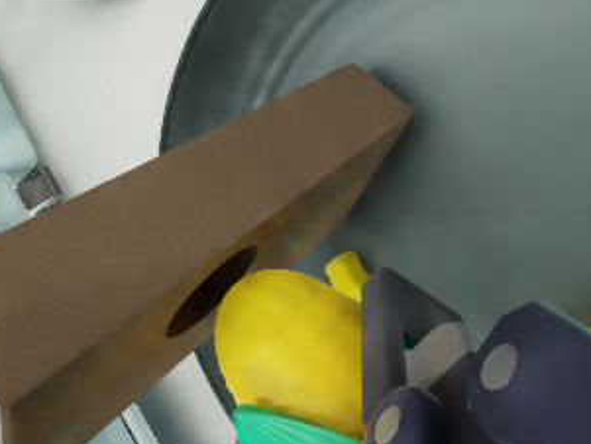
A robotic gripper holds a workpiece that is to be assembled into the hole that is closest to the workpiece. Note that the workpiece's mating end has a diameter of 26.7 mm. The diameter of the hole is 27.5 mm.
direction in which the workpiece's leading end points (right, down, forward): [-0.73, -0.61, 0.31]
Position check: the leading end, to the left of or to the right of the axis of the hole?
right
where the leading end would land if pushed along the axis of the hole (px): [224, 278]
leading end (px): [233, 288]
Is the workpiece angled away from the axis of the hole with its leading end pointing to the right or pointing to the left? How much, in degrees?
1° right
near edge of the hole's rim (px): [202, 281]
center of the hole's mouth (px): [214, 291]
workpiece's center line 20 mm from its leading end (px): [297, 353]
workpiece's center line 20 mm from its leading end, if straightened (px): [298, 352]
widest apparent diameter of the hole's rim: 128 px
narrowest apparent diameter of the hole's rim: 27 px
